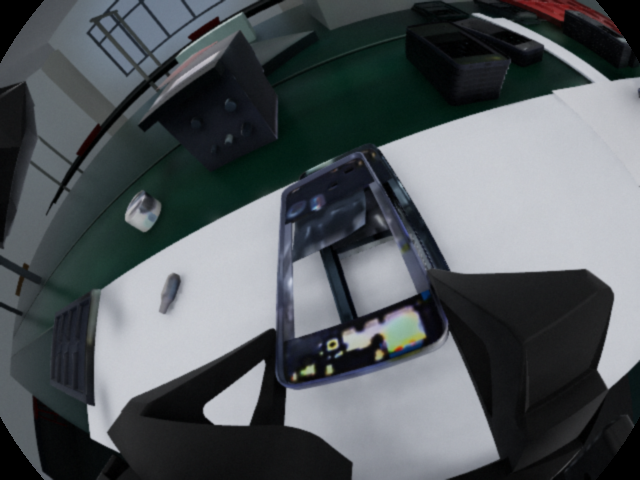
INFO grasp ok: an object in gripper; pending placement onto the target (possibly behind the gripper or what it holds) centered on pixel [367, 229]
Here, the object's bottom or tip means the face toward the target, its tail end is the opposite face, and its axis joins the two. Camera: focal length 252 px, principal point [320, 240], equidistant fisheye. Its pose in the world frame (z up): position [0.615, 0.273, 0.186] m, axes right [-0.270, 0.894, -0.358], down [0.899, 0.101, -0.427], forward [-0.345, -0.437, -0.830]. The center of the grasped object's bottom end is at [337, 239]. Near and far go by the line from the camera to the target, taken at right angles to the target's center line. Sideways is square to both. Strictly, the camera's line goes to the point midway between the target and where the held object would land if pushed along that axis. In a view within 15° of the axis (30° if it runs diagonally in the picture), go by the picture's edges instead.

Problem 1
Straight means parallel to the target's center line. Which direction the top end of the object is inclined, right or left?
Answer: It is inclined to the left.
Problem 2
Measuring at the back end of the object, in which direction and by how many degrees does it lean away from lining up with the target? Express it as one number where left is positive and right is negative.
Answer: +2°
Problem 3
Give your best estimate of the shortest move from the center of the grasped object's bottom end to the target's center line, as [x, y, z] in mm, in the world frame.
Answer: [-22.8, 8.4, 0.0]
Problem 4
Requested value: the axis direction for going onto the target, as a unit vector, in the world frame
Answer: [0.00, 0.00, -1.00]
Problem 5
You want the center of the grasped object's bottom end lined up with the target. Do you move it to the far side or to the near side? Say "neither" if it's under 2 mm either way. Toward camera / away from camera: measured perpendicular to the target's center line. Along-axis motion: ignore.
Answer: Far side
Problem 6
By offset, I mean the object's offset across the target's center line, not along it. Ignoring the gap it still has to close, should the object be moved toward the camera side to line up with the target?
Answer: No
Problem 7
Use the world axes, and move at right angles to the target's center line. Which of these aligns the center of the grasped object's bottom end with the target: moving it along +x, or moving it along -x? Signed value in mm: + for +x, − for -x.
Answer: -23
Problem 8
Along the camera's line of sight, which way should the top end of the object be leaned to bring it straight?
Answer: Toward the camera
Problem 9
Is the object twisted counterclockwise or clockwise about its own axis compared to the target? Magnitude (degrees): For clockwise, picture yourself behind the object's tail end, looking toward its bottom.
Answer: 2° clockwise
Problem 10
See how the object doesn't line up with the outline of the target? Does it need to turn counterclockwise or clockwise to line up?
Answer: counterclockwise
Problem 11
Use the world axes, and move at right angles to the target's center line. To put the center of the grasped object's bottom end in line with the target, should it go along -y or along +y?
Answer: +y
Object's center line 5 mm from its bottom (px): [333, 234]
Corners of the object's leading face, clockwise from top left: [285, 196], [363, 156], [456, 343], [284, 393]
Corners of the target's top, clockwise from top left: [296, 176], [372, 141], [470, 313], [352, 361]
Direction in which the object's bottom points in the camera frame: [0.47, 0.63, 0.62]
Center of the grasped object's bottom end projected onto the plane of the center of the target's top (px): [349, 256]
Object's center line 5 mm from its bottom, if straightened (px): [334, 236]
